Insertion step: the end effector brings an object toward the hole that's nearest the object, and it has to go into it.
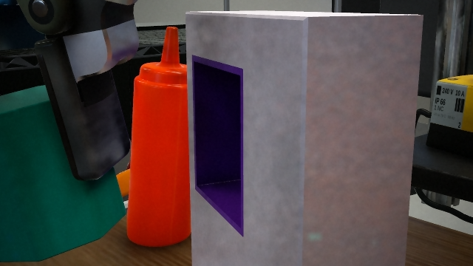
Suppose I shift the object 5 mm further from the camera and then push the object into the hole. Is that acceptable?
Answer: Not yet. That move goes the wrong way. Tilt the object's back end 12.0° toward the top of the picture and 2.3° further from the camera, pivoting on its leading end. Turn it 2.2° clockwise, as seen from its back end. Shift the object 5 mm nearer to the camera. Then slide it straight in.

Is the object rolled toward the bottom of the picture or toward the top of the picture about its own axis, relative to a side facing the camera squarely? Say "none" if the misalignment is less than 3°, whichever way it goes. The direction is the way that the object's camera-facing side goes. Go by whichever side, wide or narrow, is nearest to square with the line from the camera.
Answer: Down

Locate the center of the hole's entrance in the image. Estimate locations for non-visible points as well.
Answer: (215, 138)

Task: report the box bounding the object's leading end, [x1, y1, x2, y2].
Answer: [79, 78, 128, 215]

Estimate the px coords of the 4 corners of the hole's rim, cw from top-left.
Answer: (193, 61), (240, 75), (241, 228), (196, 185)

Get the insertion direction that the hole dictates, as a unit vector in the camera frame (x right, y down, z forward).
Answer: [0.93, -0.09, 0.37]

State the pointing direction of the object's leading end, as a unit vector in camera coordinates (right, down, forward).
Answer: [0.87, -0.30, 0.40]

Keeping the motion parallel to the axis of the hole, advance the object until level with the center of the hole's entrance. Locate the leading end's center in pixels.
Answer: (210, 135)
